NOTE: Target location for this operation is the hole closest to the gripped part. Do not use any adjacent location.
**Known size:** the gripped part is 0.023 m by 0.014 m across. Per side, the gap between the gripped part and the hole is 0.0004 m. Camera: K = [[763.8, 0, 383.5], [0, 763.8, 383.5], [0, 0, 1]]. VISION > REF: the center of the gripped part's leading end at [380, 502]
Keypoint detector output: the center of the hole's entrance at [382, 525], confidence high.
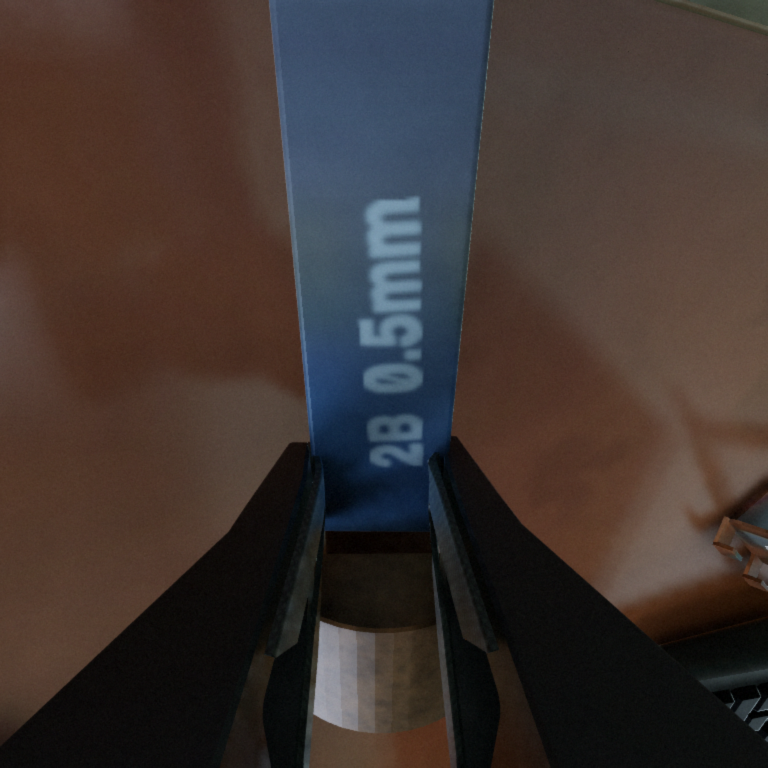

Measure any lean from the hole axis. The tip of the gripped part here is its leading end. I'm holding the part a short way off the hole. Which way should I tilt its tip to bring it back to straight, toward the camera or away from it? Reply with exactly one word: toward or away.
toward
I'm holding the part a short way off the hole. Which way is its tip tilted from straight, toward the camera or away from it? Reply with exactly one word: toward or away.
away
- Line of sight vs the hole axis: 44°
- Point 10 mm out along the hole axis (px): [382, 487]
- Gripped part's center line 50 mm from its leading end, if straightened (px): [382, 268]
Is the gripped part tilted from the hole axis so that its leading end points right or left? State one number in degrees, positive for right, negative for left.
0
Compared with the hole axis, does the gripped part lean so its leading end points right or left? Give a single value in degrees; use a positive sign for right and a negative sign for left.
0
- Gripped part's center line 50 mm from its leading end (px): [381, 295]
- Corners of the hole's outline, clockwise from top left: [323, 499], [439, 498], [445, 553], [320, 553]
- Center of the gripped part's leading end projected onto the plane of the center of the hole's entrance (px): [380, 525]
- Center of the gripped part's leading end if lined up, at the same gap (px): [382, 502]
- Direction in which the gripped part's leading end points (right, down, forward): [-0.01, 0.72, 0.70]
